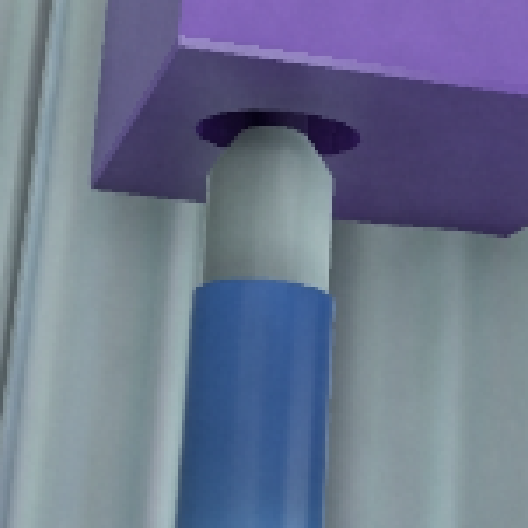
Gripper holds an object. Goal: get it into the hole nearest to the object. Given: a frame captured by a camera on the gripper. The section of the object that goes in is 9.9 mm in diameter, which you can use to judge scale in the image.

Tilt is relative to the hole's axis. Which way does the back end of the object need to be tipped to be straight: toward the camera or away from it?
The back end needs to be tipped away from the camera.
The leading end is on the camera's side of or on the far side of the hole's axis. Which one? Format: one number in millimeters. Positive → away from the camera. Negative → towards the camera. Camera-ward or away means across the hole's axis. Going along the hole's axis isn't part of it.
-6.4
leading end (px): (273, 138)
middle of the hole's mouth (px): (278, 134)
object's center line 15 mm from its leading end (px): (261, 339)
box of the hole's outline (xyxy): [194, 110, 361, 157]
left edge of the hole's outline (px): (194, 129)
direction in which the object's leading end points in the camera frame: [0.06, -0.94, 0.34]
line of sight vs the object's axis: 69.7 deg
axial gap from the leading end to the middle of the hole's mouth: 2.1 mm
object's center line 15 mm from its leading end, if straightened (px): (259, 342)
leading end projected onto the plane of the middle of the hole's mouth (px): (274, 110)
